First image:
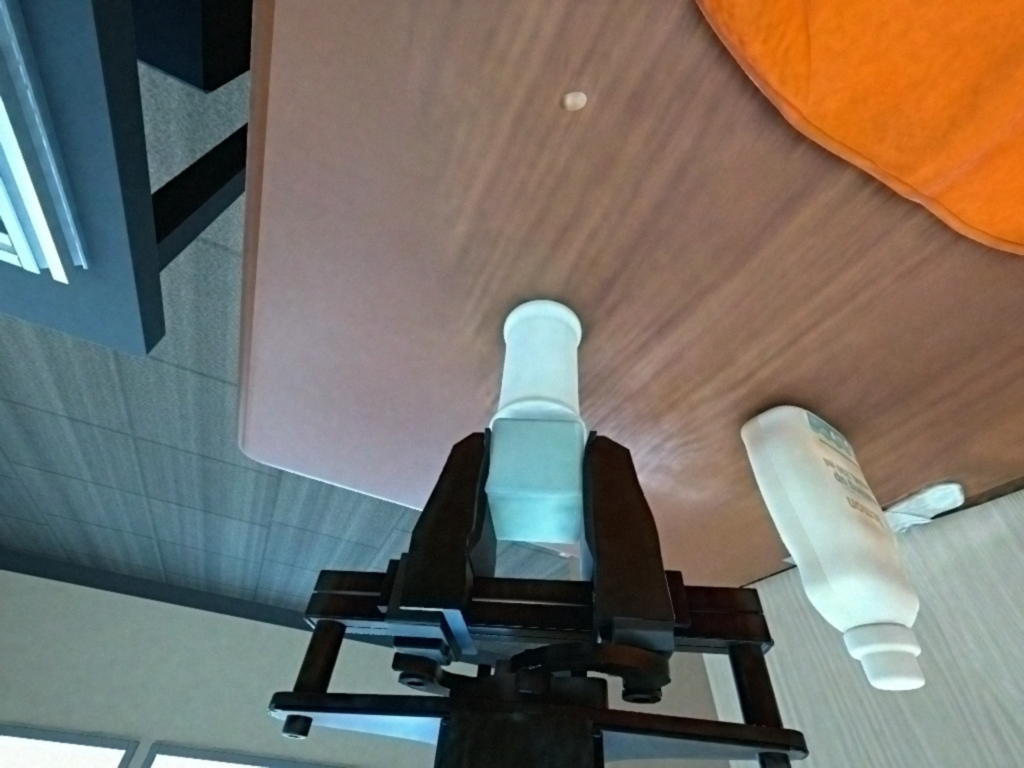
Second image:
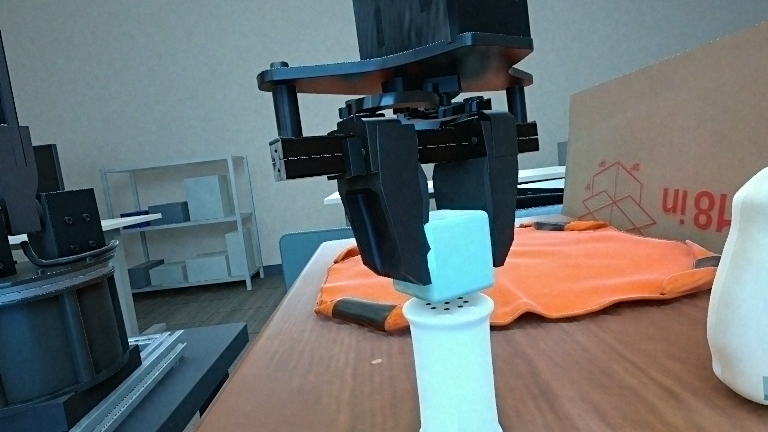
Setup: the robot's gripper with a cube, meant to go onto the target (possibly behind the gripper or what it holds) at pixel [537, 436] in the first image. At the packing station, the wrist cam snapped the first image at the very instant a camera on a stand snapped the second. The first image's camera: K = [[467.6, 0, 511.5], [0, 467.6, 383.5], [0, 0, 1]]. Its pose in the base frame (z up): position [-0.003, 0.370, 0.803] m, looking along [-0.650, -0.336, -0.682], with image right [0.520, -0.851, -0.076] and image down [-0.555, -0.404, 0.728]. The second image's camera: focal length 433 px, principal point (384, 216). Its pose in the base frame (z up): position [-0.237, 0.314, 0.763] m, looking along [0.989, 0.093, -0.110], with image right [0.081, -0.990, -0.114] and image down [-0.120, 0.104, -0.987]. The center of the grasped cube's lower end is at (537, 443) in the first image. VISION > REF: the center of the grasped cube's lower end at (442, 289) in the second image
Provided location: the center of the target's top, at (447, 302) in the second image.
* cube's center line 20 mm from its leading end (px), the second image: (436, 229)
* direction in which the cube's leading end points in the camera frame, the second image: [0.12, 0.99, 0.10]
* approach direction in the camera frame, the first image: [0.08, -0.73, 0.68]
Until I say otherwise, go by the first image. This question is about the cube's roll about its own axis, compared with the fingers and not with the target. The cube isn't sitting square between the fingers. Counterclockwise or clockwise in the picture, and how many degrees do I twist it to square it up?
Counterclockwise, 3°
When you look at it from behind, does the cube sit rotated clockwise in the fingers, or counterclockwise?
clockwise
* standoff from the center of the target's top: 4 mm
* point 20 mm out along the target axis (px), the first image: (534, 495)
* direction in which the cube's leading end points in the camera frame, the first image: [0.07, -0.72, 0.69]
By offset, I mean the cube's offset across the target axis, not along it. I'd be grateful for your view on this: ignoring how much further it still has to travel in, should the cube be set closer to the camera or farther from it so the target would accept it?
farther
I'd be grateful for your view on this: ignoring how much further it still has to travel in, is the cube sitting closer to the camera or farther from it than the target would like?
closer
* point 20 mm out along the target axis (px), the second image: (440, 242)
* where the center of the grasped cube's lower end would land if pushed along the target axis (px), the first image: (538, 432)
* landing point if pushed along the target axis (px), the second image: (444, 301)
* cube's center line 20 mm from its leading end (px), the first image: (534, 504)
